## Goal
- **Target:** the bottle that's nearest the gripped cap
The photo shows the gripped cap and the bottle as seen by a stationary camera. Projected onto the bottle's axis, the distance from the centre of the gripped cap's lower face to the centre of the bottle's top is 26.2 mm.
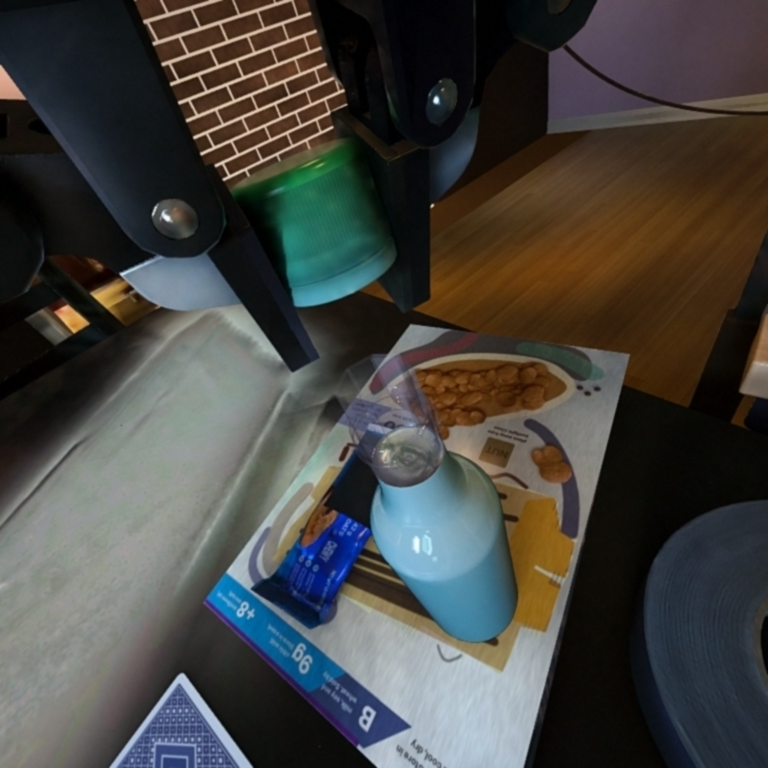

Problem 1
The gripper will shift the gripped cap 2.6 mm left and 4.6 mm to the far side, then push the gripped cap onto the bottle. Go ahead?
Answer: No. That move goes the wrong way. Swing the gripped cap's top 2.6 deg to the near side, pivoting on its lower end. Shift the gripped cap 2.6 mm left and 4.6 mm to the near side. Then push it straight on.
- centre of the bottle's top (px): (372, 380)
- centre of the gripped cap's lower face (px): (337, 272)
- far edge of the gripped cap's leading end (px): (329, 255)
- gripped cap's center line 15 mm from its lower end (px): (305, 196)
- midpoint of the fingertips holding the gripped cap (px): (346, 313)
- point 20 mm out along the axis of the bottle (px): (341, 312)
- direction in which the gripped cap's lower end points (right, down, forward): [0.31, 0.72, 0.62]
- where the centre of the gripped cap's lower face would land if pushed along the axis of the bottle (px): (377, 365)
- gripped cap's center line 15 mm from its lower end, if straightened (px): (305, 197)
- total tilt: 2.6 deg
